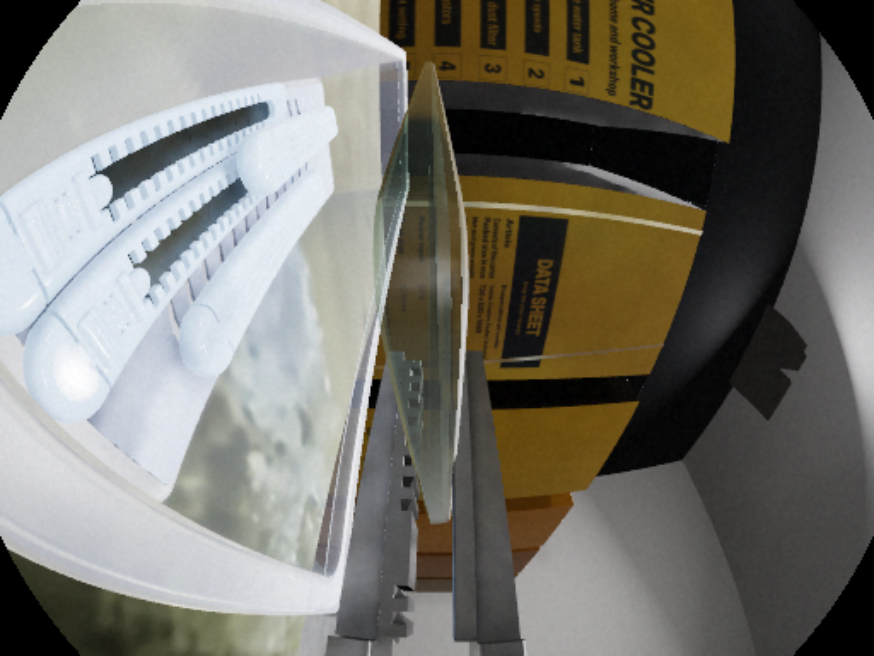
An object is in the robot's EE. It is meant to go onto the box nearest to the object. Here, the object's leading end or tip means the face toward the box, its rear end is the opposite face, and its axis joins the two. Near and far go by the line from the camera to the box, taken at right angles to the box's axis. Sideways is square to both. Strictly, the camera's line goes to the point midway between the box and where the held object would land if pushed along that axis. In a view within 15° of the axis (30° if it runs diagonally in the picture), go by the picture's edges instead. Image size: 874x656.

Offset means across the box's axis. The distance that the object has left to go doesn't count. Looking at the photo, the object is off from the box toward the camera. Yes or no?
No
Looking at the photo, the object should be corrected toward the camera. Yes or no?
Yes
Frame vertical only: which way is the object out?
Toward the bottom
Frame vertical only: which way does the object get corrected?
Toward the top
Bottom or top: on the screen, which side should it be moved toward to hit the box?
top
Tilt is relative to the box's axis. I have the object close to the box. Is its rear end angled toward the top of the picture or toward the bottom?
Top
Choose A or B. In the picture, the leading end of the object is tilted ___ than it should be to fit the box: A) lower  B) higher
A
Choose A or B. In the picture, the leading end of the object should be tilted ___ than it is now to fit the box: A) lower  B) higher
B
